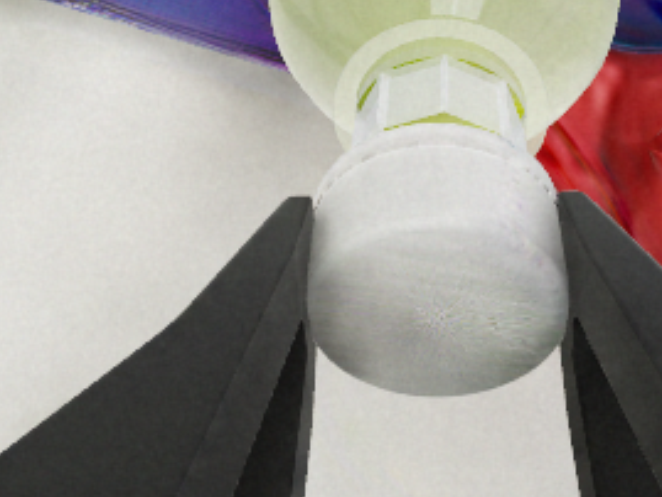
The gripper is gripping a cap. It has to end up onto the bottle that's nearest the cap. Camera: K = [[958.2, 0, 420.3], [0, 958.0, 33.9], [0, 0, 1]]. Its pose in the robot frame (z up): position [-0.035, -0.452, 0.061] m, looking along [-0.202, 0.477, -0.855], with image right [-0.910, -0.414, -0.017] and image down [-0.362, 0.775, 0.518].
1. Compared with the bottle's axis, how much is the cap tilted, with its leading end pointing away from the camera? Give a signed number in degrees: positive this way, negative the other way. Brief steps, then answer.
If it were straight, the cap would be seen about 42° from end-on
It's seen about 45° from end-on
Its back end leans 45 - 42 = 3° further from the camera, so its leading end points nearer to the camera
So: -3
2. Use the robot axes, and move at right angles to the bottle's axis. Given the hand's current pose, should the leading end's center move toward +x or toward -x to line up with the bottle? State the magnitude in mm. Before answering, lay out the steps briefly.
Move to the right ≈ 0.5 mm, along [-0.91, -0.42, 0.00]
Move further from the camera ≈ 1.5 mm, along [-0.42, 0.91, 0.00]
x: 0.5 × -0.91 + 1.5 × -0.42 = -1.1 mm
So: 1.1 mm -x
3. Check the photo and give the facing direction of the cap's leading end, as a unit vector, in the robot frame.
[0.03, -0.04, -1.00]
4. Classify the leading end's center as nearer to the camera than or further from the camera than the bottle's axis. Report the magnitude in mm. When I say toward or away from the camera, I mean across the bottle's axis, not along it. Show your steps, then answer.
Leading end at (436, 218), bottle at (440, 177)
Gap along the axis ≈ 9.8 mm
Pushed straight on, it lands at (436, 168)
Its miss has a component of 8.7 px nearer to the camera
Scale that way ≈ 5.77 px/mm
Offset = 8.7 / 5.77 = 1.5 mm
So: 1.5 mm nearer
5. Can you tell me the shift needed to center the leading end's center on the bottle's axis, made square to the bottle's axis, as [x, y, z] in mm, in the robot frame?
[-1.1, 1.2, 0.0]
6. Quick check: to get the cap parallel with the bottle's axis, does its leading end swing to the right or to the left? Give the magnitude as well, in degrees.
1° right
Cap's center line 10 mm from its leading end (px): (437, 279)
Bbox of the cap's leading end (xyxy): [314, 122, 559, 300]
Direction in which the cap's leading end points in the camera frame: [0.01, -0.56, 0.83]
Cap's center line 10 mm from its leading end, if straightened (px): (436, 276)
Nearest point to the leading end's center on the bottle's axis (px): (440, 227)
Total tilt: 3°
